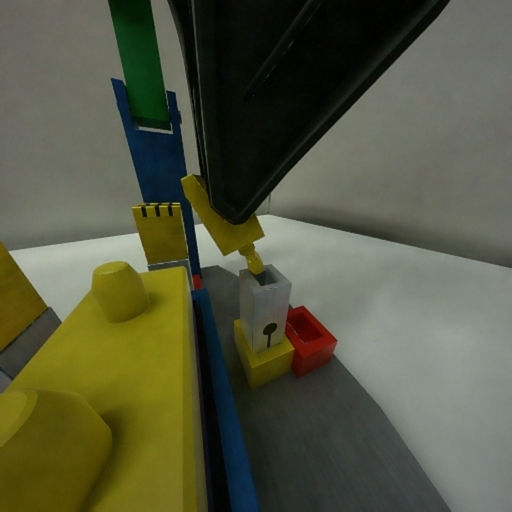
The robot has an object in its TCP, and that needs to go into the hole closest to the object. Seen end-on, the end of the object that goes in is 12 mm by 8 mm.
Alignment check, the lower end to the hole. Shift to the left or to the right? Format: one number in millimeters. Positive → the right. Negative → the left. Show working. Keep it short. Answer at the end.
Lower end at (257, 267), hole at (264, 276)
Gap along the axis ≈ 2.4 mm
Pushed straight in, it lands at (257, 271)
Its miss has a component of 7.2 px to the left
Scale that way ≈ 1.83 px/mm
Offset = 7.2 / 1.83 = 3.9 mm
Answer: 3.9
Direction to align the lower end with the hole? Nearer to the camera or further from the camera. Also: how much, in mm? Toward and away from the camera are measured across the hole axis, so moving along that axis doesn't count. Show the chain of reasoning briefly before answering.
Lower end at (257, 267), hole at (264, 276)
Gap along the axis ≈ 2.4 mm
Pushed straight in, it lands at (257, 271)
Its miss has a component of 4.2 px further from the camera
Scale that way ≈ 0.97 px/mm
Offset = 4.2 / 0.97 = 4.3 mm
Answer: nearer, 4.3 mm
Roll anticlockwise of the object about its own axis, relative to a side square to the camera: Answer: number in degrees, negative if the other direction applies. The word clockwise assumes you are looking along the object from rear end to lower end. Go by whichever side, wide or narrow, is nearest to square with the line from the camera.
-3
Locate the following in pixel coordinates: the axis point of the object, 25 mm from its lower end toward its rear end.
(236, 228)
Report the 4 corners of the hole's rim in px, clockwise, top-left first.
(250, 271), (266, 268), (279, 281), (260, 285)
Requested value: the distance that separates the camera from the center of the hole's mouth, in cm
8.3 cm
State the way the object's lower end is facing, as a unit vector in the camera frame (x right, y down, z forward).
[0.39, 0.78, 0.48]
